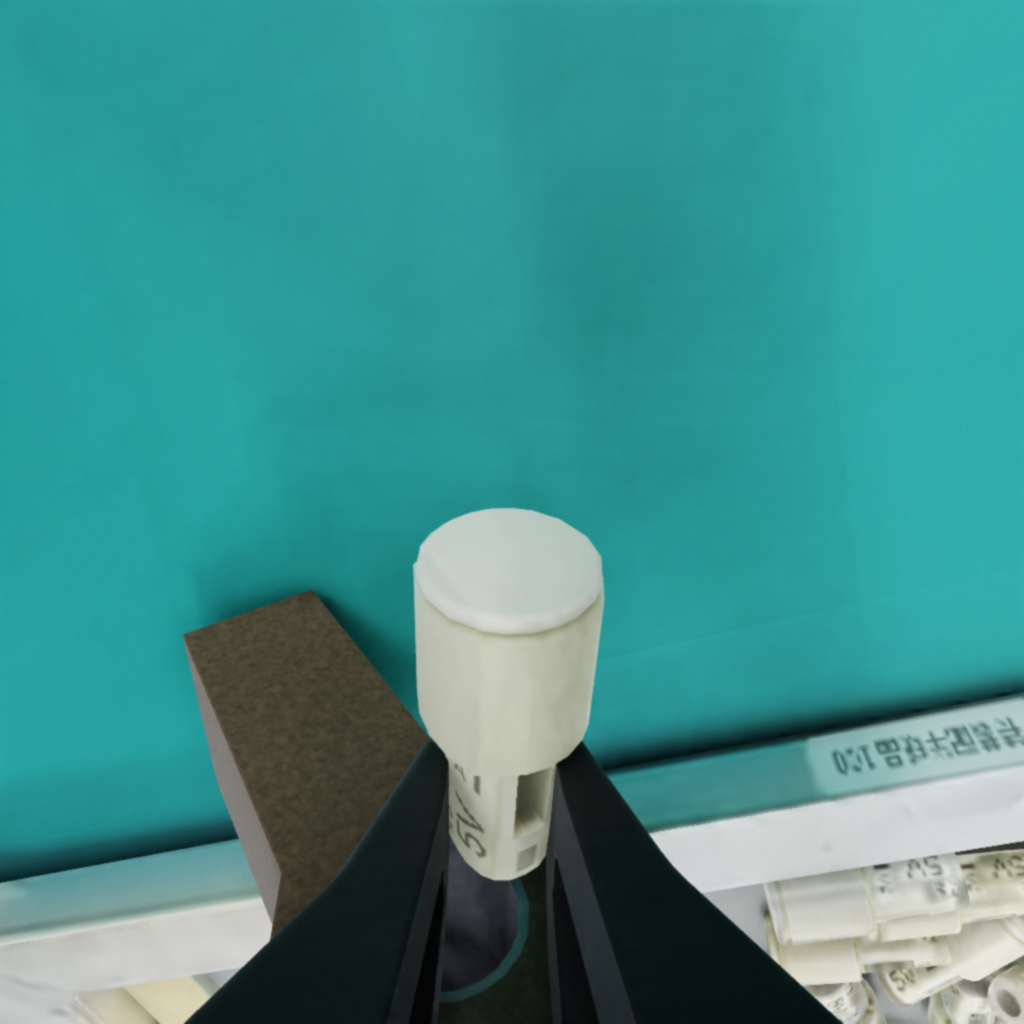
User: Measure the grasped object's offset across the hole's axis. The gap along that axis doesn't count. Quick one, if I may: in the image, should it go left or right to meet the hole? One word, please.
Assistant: left
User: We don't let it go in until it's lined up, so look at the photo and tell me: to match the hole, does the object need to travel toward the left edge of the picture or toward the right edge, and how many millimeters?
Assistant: Toward the left edge, 7.7 mm
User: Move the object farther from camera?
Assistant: Yes
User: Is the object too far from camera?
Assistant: No
